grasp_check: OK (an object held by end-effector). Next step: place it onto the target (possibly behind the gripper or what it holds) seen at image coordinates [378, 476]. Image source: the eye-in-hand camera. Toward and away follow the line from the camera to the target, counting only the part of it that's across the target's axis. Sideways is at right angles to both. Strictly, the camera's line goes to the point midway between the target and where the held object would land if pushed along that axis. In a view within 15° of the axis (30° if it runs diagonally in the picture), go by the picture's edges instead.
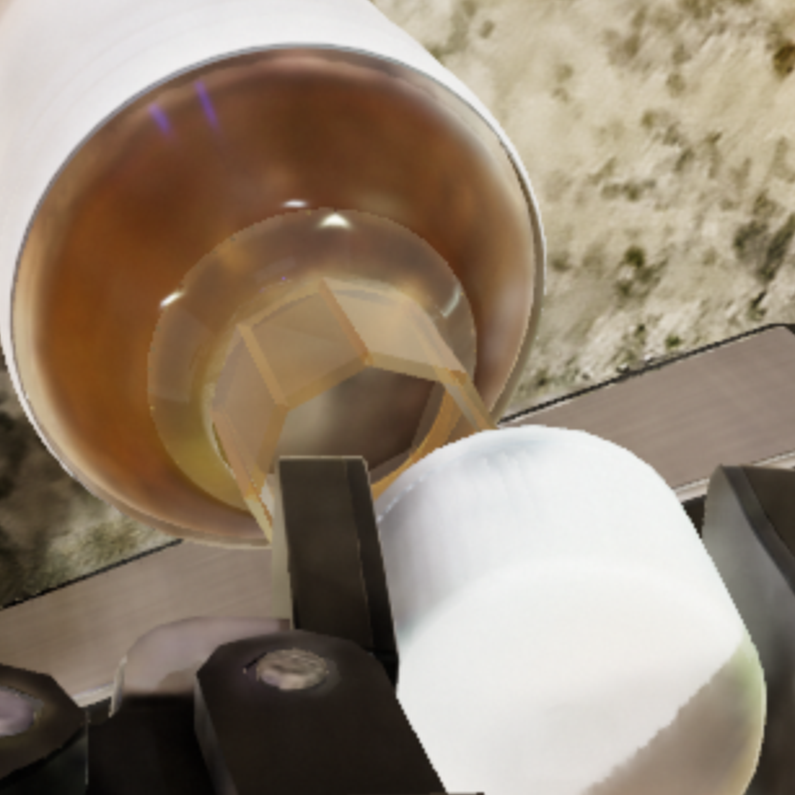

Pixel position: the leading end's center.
[522, 587]
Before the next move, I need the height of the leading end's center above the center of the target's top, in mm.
19.8 mm
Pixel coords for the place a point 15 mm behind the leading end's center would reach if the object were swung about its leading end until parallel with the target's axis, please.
[577, 675]
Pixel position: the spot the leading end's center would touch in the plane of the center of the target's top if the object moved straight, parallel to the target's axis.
[460, 491]
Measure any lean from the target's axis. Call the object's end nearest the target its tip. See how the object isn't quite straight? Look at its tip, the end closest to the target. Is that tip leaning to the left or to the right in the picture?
Right
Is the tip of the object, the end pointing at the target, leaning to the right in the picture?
Yes
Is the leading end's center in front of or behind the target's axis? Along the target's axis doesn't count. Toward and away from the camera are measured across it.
Behind
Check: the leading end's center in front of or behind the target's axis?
Behind
